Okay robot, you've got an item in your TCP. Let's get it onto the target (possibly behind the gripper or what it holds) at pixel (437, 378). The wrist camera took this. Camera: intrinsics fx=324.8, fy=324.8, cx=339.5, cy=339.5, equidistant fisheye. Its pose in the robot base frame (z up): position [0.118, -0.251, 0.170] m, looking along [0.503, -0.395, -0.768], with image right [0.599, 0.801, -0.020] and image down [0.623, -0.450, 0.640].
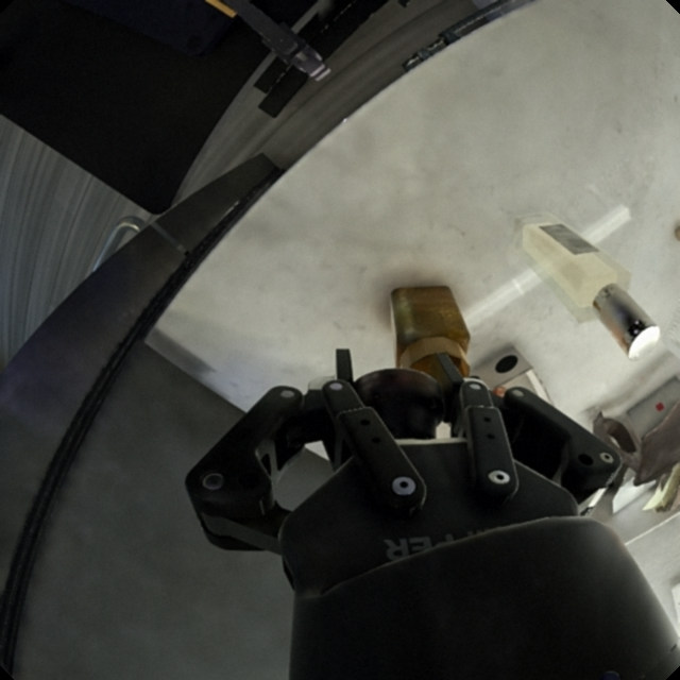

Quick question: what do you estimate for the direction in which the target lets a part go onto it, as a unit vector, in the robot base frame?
[0.00, 0.00, -1.00]
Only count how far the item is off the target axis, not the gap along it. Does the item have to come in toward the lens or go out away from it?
out
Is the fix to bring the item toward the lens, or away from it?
Away from the lens, 16.5 mm.
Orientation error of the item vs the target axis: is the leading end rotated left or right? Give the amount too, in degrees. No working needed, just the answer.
right, 4 degrees
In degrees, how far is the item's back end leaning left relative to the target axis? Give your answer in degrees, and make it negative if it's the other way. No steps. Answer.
4
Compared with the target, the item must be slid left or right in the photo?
Right
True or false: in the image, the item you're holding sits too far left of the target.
True
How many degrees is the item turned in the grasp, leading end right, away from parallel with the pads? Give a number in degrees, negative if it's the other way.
4
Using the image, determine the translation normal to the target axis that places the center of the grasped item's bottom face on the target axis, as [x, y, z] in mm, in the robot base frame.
[23.5, 16.6, 0.0]
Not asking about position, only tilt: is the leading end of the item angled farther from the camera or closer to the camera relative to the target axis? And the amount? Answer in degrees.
closer, 3 degrees
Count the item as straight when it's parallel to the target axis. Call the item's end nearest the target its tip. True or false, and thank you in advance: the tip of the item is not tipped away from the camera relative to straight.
True
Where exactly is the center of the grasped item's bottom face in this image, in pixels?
(393, 394)
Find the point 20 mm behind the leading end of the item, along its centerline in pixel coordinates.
(395, 430)
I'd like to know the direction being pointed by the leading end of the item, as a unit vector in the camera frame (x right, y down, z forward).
[0.07, -0.69, 0.72]
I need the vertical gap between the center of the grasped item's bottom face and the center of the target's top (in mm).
19.5 mm
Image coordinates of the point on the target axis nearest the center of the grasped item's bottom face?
(443, 405)
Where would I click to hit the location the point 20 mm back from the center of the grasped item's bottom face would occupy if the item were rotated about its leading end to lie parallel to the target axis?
(398, 428)
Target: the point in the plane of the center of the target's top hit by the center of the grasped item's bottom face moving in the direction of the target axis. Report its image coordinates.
(390, 366)
